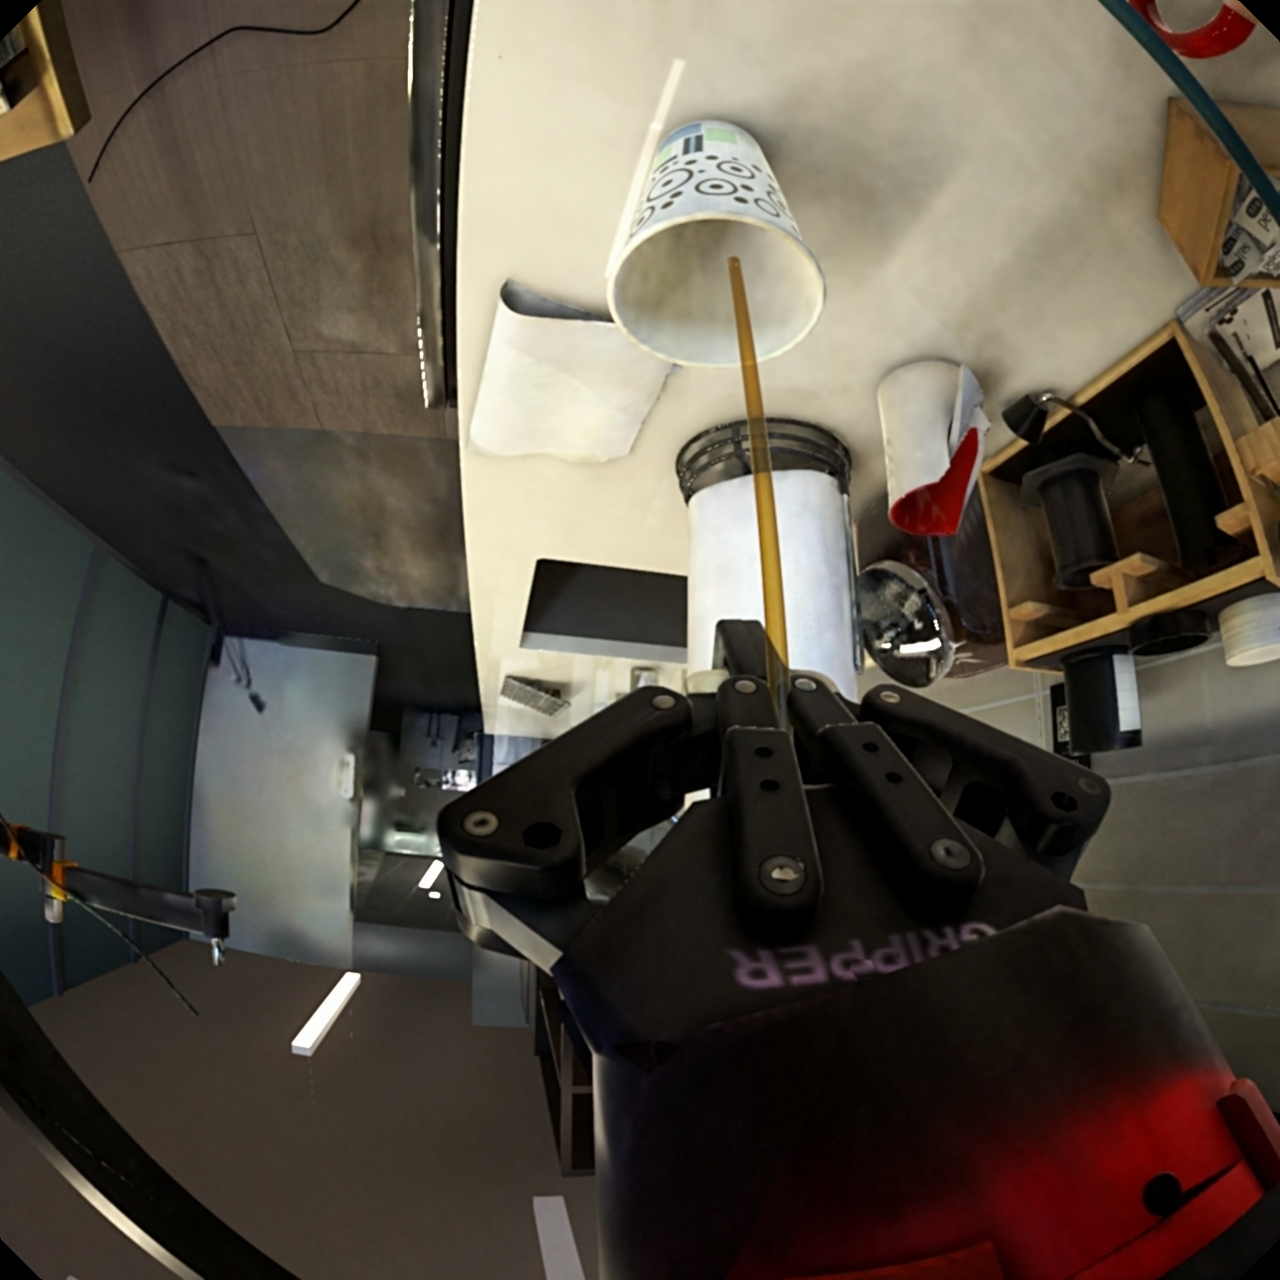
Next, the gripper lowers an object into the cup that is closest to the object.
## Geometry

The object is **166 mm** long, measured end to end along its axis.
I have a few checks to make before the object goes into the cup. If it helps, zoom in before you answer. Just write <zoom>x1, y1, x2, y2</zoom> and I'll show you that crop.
<zoom>530, 10, 1060, 540</zoom>
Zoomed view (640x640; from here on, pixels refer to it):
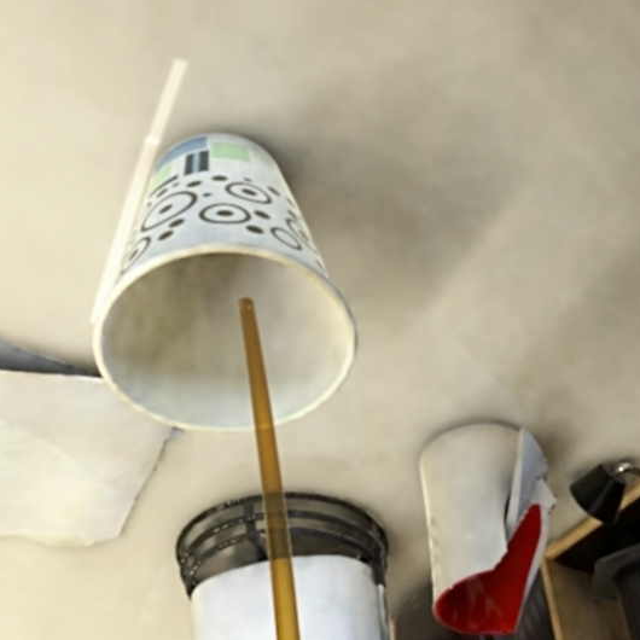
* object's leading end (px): [245, 302]
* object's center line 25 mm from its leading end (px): [254, 354]
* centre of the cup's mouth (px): [226, 351]
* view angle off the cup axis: 42.8 deg
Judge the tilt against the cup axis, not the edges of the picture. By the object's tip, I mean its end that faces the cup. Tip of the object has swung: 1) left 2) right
1
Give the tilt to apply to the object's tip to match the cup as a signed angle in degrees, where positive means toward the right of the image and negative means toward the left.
+2.1°
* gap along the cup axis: 16.5 mm
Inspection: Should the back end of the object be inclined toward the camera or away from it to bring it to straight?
The back end should be inclined 4.4° away from the camera.
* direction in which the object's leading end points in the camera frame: [0.01, -0.94, 0.34]
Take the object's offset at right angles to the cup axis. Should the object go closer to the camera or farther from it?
Farther
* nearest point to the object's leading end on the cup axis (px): [228, 384]
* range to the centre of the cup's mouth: 25.6 cm
